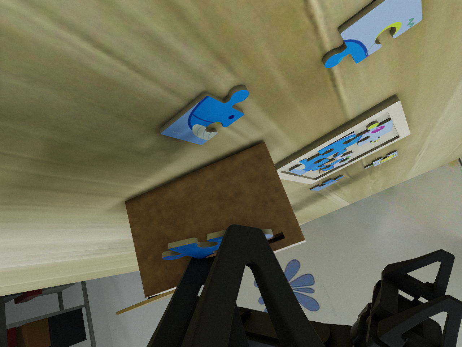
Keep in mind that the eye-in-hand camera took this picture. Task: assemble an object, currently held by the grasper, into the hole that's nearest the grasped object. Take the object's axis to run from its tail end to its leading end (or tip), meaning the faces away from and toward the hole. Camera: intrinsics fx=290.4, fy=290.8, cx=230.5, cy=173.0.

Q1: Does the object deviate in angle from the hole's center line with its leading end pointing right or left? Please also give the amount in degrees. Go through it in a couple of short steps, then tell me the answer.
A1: Leading end at (227, 250)
30 mm back along its center line: (200, 238)
If it were straight, that would be at (206, 250)
The difference has a component of 6.9 px left
At about 2.37 px/mm, that's 6.9 / 2.37 = 2.9 mm
Its tail end leans asin(2.9 / 30) = 6° that way, so its leading end points right
So: 6° right
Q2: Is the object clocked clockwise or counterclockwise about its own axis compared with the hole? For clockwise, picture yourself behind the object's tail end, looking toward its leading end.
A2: clockwise
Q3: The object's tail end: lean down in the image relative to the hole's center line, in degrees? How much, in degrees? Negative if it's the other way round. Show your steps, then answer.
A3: Leading end at (227, 250)
30 mm back along its center line: (200, 238)
If it were straight, that would be at (206, 250)
The difference has a component of 11.8 px up in the image
At about 2.59 px/mm, that's 11.8 / 2.59 = 4.6 mm
Its tail end leans asin(4.6 / 30) = 9° that way, so its leading end points down in the image
So: -9
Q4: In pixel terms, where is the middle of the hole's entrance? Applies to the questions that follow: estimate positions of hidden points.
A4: (240, 251)
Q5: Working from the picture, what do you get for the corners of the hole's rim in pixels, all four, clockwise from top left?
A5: (198, 263), (282, 231), (284, 238), (199, 269)
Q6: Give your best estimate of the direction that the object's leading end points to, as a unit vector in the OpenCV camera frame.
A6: [0.35, 0.39, 0.85]
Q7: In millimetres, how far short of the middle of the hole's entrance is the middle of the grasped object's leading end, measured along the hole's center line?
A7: Unclear from nearly end-on: about 14 to 33 mm. A look from the side would help.
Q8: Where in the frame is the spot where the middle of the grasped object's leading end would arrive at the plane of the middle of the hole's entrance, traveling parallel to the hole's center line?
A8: (241, 251)
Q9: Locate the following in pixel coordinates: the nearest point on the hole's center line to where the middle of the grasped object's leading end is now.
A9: (226, 250)
